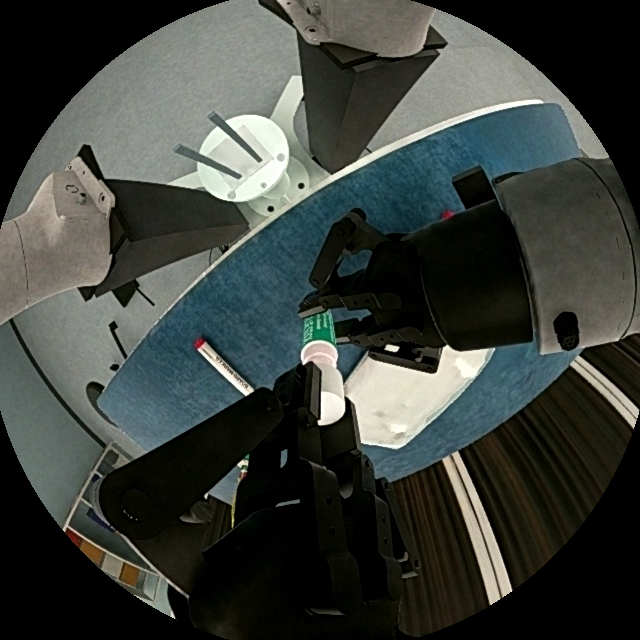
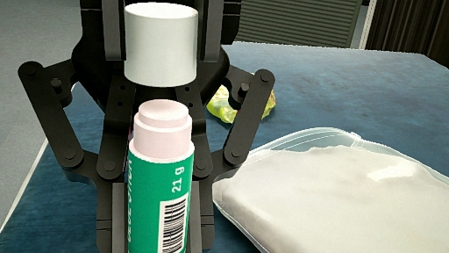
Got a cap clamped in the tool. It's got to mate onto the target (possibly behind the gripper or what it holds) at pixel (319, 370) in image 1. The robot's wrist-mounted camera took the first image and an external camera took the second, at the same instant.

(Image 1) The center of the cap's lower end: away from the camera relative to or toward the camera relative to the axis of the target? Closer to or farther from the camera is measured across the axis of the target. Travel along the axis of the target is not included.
Toward

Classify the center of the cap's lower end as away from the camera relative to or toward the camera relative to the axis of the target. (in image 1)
Toward
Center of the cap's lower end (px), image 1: [320, 381]
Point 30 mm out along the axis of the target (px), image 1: [320, 403]
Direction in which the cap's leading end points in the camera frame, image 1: [0.00, -0.40, 0.92]
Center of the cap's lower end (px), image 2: [160, 74]
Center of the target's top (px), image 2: [163, 108]
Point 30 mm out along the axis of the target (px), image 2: [167, 30]
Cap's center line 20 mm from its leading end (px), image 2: [161, 20]
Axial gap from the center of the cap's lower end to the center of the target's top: 13.2 mm
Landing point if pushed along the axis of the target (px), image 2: [159, 107]
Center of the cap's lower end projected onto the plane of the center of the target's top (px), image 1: [319, 367]

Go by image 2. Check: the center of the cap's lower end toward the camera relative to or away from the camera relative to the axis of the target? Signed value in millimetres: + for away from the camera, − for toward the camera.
1.2

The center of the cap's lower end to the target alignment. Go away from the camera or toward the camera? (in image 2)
Toward
